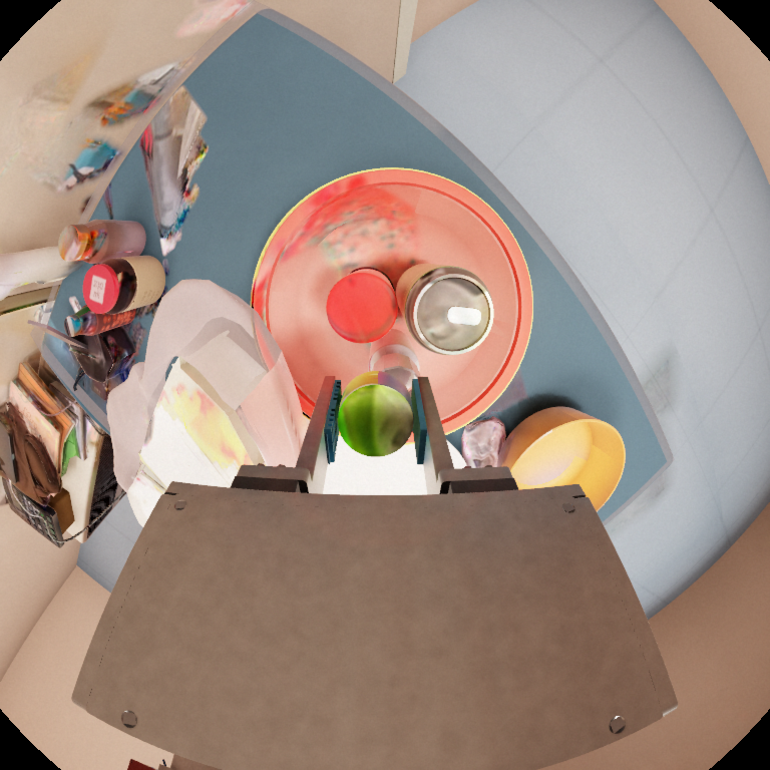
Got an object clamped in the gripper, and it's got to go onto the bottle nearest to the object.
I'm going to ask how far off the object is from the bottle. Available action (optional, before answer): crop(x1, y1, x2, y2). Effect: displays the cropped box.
crop(300, 350, 440, 490)
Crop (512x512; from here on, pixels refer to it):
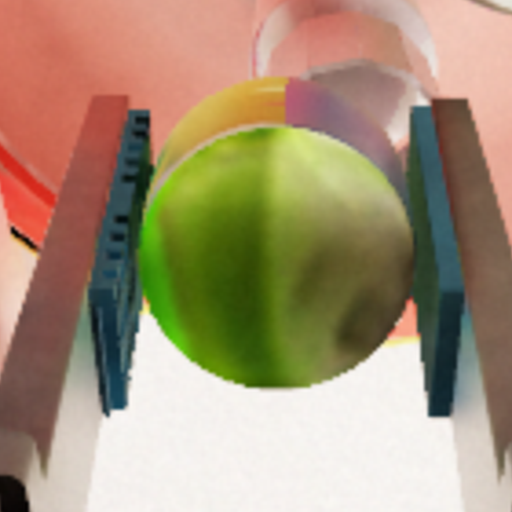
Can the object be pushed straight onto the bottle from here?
No. Tilt the object's rear end 11 degrees farther from the camera, pivoting on its leading end. Shift the object 12.7 mm right. Then slide it straight on.
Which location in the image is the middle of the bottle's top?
(354, 153)
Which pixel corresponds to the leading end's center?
(279, 204)
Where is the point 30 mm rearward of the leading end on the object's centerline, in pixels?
(277, 255)
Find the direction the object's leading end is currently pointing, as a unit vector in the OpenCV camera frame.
[-0.02, -0.17, 0.99]
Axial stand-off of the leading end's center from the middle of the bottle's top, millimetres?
21.6 mm
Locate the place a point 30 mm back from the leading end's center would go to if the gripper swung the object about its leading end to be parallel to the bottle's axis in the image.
(277, 294)
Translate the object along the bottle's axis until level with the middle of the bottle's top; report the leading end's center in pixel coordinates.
(280, 153)
